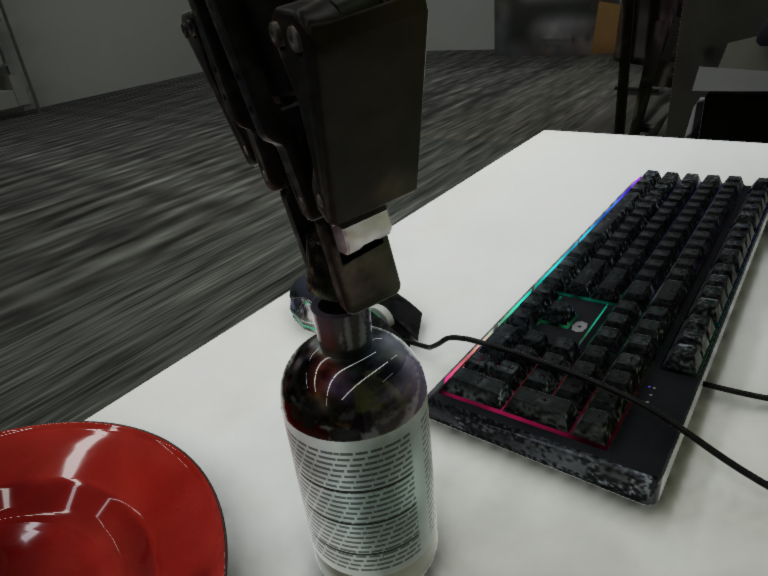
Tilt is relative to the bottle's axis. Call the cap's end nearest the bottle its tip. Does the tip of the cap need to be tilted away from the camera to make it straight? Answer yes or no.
yes
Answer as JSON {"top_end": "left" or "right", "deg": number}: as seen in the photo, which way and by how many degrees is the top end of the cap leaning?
{"top_end": "right", "deg": 8}
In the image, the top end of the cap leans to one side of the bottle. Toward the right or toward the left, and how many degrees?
Toward the right, 8°
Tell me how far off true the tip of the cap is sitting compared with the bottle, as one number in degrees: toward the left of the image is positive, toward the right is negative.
8°
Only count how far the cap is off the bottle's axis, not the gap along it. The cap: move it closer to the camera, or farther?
Closer
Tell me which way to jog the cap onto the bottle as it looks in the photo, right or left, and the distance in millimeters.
Left, 2 millimeters
